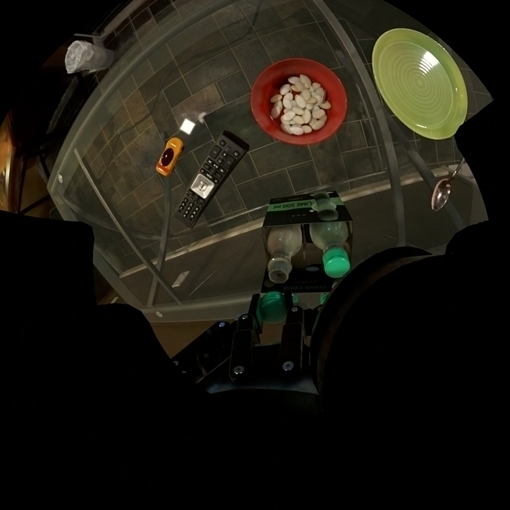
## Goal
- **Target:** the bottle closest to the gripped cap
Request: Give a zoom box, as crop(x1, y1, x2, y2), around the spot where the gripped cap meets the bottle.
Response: crop(230, 240, 330, 340)
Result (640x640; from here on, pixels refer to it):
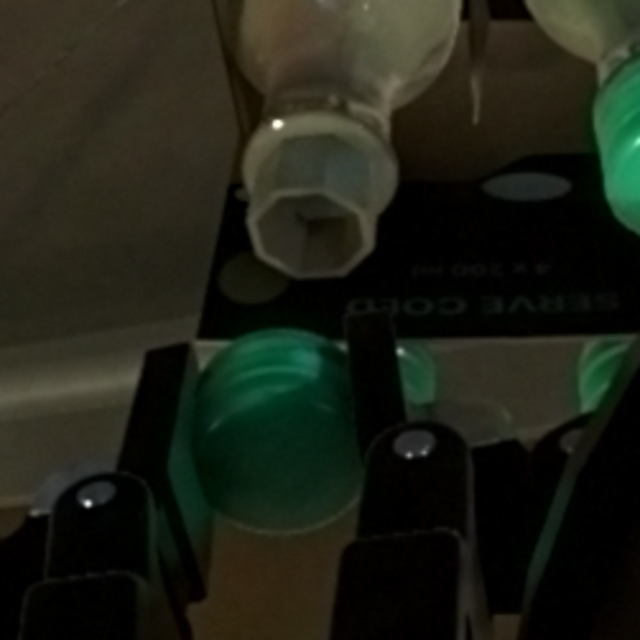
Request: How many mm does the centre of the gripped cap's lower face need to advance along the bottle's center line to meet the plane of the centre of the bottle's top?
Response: 28.1 mm
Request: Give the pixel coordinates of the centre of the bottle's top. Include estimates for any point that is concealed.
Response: (310, 234)
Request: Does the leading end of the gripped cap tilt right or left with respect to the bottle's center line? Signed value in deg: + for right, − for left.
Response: -5
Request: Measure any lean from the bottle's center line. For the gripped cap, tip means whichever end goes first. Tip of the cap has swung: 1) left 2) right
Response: 1
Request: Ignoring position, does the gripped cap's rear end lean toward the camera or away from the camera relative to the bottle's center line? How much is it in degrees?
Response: toward, 17°
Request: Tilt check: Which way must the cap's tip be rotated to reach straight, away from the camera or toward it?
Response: The tip must be rotated 17° toward the camera.
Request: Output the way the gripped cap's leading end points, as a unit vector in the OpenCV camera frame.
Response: [0.09, -0.35, 0.93]
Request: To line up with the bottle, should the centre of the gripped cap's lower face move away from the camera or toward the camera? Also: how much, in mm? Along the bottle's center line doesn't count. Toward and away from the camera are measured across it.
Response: toward, 8.3 mm
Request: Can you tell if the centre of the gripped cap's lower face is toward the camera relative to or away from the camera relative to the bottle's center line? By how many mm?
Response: away, 8.3 mm
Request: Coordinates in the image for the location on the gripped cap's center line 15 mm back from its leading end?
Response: (279, 461)
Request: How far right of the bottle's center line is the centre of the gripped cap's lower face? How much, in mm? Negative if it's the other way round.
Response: -0.5
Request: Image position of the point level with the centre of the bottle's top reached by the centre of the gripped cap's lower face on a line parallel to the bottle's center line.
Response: (301, 270)
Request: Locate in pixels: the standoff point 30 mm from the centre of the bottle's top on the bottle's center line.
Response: (288, 375)
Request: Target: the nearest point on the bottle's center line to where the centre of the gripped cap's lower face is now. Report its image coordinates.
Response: (289, 365)
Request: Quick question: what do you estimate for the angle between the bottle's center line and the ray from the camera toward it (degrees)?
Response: 43°
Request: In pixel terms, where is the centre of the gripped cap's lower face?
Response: (280, 400)
